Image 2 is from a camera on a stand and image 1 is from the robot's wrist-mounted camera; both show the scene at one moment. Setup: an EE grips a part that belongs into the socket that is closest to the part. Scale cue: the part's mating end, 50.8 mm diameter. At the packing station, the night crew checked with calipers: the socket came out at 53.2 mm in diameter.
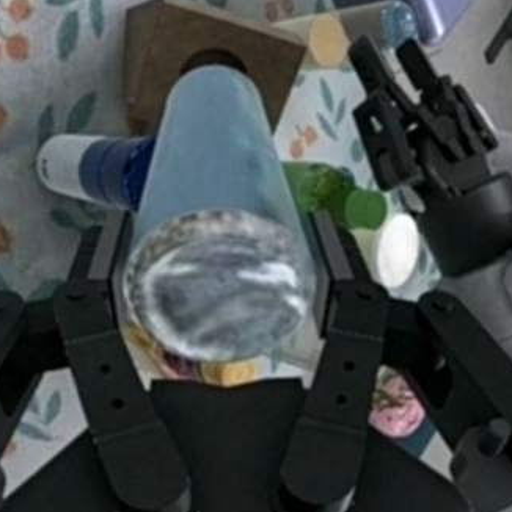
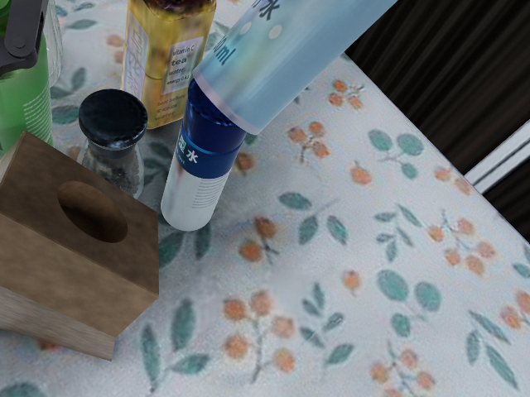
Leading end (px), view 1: (214, 111)
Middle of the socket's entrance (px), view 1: (213, 82)
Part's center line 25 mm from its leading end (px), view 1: (214, 130)
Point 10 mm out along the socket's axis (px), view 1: (213, 86)
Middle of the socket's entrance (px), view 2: (94, 211)
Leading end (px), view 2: (226, 102)
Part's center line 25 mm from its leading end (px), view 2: (257, 70)
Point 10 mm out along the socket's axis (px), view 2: (103, 201)
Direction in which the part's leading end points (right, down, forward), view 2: [-0.70, 0.65, 0.29]
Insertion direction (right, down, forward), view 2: [-0.70, 0.65, 0.29]
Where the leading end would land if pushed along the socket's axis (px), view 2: (100, 234)
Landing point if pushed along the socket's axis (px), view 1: (212, 55)

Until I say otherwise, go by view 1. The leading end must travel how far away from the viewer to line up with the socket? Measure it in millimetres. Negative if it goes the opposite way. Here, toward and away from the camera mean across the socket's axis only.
20.5

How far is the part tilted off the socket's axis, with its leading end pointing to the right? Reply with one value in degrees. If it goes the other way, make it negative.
0
